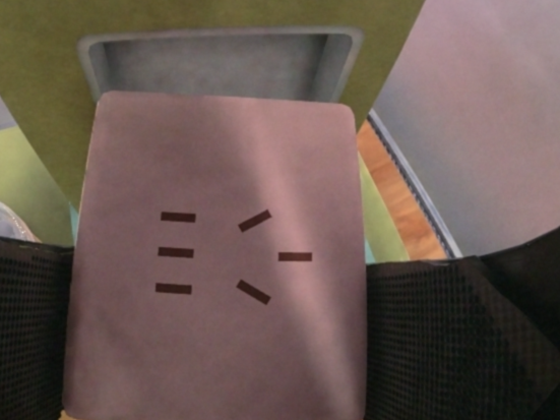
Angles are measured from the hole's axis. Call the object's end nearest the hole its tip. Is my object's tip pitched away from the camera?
No.

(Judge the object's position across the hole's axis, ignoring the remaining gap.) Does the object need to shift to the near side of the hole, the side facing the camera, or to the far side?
near

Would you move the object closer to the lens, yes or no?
Yes

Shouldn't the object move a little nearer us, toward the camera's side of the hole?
Yes

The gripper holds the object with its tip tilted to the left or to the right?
The tip is tilted to the right.

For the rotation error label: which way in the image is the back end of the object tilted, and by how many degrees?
Left, 7°

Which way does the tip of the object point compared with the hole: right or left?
Right
